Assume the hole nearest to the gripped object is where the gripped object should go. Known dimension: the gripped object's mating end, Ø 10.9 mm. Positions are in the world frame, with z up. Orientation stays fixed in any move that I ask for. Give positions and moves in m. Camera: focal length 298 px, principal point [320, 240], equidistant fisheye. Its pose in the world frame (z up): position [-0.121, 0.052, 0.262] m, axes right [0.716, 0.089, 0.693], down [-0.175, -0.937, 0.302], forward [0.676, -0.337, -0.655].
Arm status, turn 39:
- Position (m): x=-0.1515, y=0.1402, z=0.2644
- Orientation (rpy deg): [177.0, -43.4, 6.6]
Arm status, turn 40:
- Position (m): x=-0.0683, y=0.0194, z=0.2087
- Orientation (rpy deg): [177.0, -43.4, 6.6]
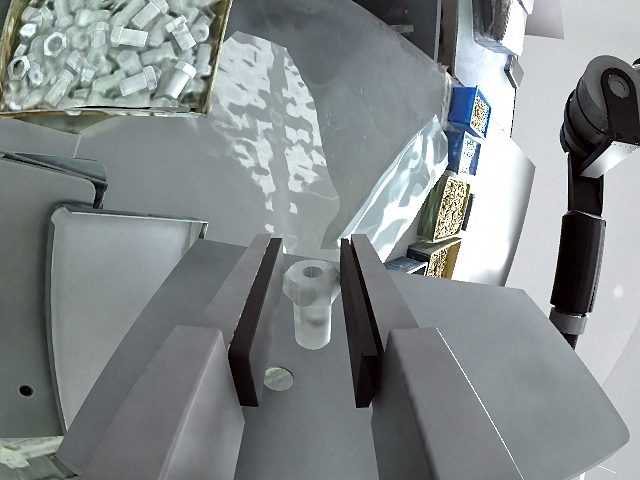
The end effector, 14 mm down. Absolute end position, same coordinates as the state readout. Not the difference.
x=-0.0683, y=0.0194, z=0.1947
